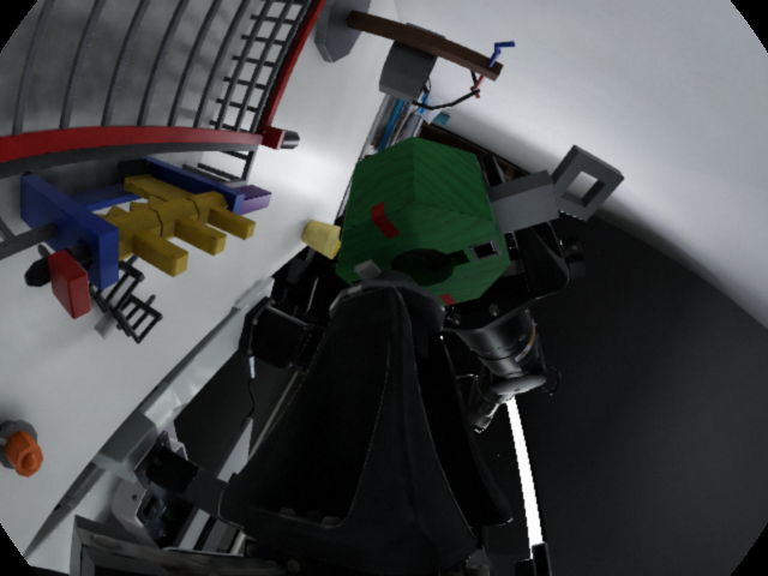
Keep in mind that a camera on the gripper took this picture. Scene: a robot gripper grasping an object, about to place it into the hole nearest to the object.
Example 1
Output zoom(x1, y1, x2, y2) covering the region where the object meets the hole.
zoom(280, 130, 540, 390)
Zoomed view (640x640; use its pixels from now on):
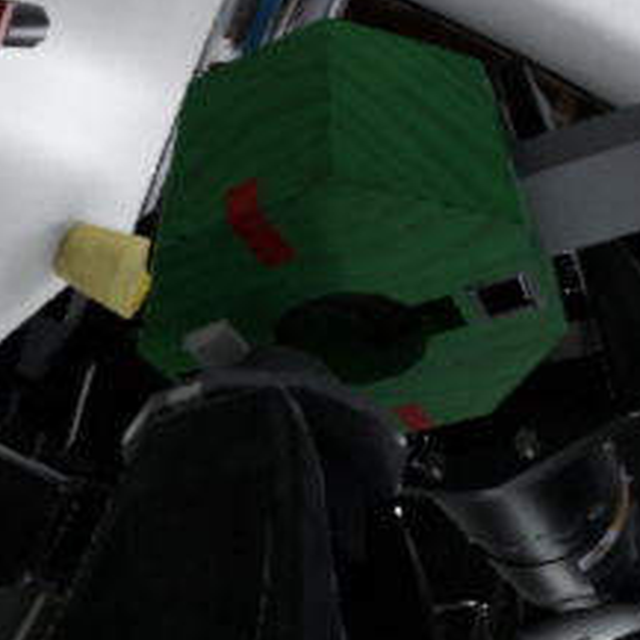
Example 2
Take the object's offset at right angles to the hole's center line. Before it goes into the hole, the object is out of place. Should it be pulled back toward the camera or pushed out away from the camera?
Pulled back
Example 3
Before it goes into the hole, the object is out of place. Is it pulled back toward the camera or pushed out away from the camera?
Pushed out
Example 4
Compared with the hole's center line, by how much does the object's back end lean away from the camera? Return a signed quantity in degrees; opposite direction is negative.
-8
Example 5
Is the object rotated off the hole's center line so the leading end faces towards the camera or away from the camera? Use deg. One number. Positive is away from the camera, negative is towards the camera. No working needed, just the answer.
8
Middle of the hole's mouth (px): [351, 342]
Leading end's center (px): [267, 389]
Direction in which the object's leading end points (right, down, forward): [0.04, -0.77, 0.63]
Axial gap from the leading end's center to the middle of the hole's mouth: 0.82 cm
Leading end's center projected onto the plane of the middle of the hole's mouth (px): [269, 346]
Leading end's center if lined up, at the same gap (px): [352, 385]
